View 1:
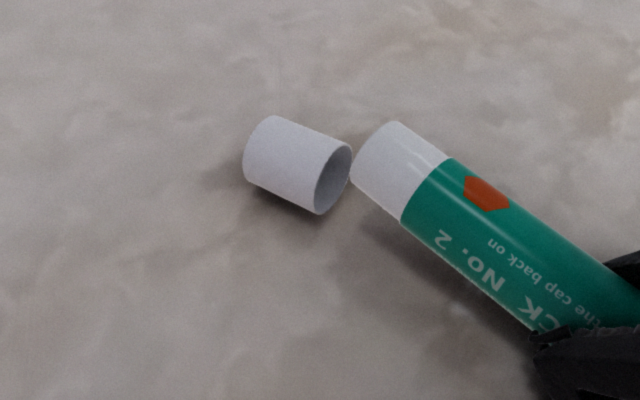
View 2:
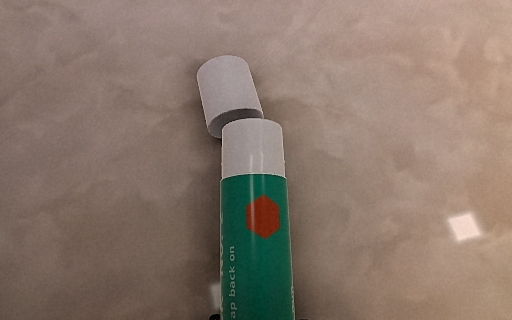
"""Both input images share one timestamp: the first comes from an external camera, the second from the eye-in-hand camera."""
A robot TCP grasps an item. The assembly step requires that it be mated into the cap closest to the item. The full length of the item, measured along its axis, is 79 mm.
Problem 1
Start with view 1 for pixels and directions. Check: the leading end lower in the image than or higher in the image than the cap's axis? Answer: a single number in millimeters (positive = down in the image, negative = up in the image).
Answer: -10.0
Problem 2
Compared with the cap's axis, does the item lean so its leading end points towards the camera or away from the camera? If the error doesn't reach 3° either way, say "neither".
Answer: neither
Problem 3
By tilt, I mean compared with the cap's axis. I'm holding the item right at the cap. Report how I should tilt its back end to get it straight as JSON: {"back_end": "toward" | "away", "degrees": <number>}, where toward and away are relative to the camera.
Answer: {"back_end": "away", "degrees": 2}
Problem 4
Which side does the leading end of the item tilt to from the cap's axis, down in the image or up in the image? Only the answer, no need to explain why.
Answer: up
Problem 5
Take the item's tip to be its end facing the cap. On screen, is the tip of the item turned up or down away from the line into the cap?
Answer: up
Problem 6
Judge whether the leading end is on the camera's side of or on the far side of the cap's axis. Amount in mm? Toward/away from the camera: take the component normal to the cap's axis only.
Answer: 6.7 mm to the camera's side
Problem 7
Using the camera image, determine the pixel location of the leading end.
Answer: (374, 152)
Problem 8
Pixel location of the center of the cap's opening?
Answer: (333, 179)
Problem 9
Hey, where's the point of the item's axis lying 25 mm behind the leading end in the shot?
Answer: (460, 217)
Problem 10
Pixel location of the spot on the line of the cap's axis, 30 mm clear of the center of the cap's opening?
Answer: (443, 228)
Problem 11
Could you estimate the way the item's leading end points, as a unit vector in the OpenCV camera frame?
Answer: [-0.71, -0.60, 0.38]
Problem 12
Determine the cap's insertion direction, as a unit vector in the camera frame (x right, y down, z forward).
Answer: [-0.84, -0.39, 0.37]
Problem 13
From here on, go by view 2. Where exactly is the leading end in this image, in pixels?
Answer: (252, 129)
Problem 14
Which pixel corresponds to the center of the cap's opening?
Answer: (236, 124)
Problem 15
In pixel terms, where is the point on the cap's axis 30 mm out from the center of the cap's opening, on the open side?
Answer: (257, 207)
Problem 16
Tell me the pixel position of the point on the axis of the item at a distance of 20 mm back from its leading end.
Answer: (254, 195)
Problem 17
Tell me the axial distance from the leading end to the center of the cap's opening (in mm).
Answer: 9.6
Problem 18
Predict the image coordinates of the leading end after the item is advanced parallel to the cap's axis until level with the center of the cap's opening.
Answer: (244, 103)
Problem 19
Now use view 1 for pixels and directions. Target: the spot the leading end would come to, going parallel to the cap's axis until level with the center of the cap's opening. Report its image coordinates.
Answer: (339, 137)
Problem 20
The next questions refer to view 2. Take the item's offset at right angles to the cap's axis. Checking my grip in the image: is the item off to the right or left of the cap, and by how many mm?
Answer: Right, 4.4 mm
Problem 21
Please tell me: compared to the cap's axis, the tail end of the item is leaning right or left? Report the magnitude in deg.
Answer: 13° left
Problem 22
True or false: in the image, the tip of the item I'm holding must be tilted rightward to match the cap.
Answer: False
